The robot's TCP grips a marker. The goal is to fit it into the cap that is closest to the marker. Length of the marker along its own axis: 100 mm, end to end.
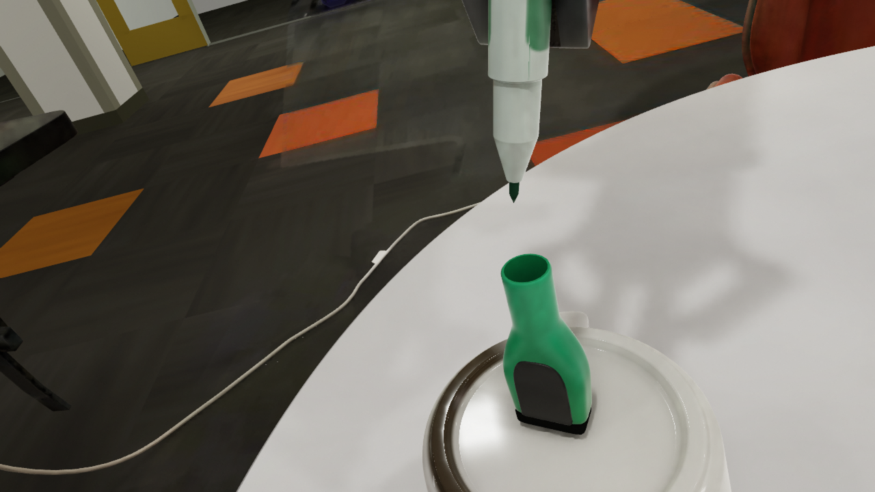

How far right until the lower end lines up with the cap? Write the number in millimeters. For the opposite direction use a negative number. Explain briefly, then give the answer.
Lower end at (513, 203), cap at (525, 268)
Gap along the axis ≈ 16.0 mm
Pushed straight in, it lands at (526, 266)
Its miss has a component of 1.1 px right
Scale that way ≈ 4.76 px/mm
Offset = 1.1 / 4.76 = 0.2 mm
Answer: -0.2

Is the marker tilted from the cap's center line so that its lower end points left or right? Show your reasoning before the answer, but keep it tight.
Lower end at (513, 203)
30 mm back along its center line: (518, 44)
If it were straight, that would be at (483, 52)
The difference has a component of 36.4 px right
At about 6.03 px/mm, that's 36.4 / 6.03 = 6.0 mm
Its upper end leans asin(6.0 / 30) = 12° that way, so its lower end points left
Answer: Left

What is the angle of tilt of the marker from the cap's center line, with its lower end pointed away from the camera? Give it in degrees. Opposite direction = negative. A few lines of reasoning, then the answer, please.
If it were straight, the marker would be seen about 59° from end-on
It's seen about 63° from end-on
Its upper end leans 63 - 59 = 4° away from the camera, so its lower end points towards the camera
Answer: -4

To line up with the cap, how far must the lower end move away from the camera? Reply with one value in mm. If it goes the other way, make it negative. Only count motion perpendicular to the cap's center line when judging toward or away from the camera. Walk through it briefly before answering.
Lower end at (513, 203), cap at (525, 268)
Gap along the axis ≈ 16.0 mm
Pushed straight in, it lands at (526, 266)
Its miss has a component of 1.2 px away from the camera
Scale that way ≈ 2.85 px/mm
Offset = 1.2 / 2.85 = 0.4 mm
Answer: -0.4
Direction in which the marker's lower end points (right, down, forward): [0.04, 0.86, 0.51]
